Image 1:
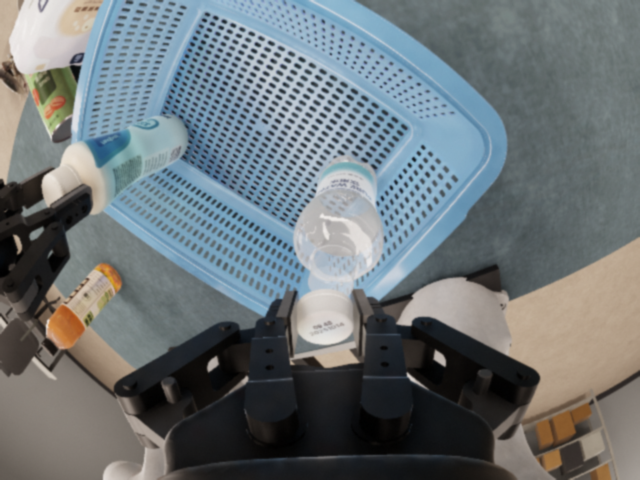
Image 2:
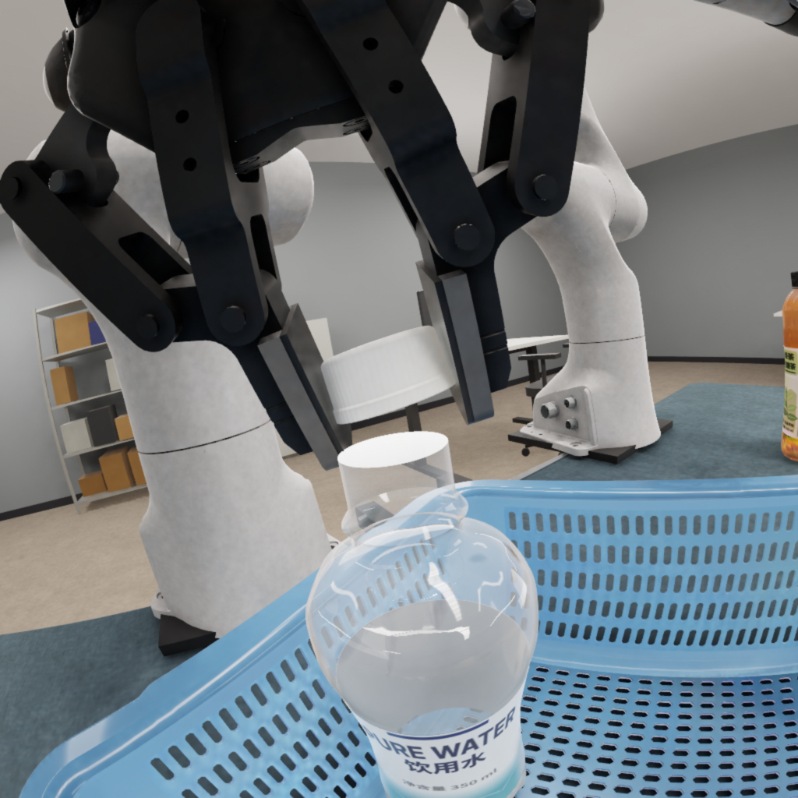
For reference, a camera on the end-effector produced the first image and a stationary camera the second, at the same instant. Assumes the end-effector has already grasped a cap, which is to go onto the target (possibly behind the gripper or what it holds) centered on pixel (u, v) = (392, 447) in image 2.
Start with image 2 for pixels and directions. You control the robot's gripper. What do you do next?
Swing the cap's tail end 9° right and 4° towards the camera, pivoting on its leading end. Shift the cap 2.6 mm left and 10.3 mm towards the camera. Then push it straight on.
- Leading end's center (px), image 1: (324, 308)
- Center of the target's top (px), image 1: (330, 284)
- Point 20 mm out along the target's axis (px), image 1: (325, 311)
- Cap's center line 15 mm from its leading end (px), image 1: (325, 330)
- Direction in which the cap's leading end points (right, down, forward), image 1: [-0.02, -0.58, 0.81]
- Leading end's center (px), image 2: (396, 402)
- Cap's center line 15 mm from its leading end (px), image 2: (376, 343)
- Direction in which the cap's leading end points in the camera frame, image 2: [0.32, 0.94, 0.10]
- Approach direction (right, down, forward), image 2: [0.16, 0.97, 0.16]
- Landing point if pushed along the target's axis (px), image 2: (401, 434)
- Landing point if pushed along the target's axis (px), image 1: (326, 297)
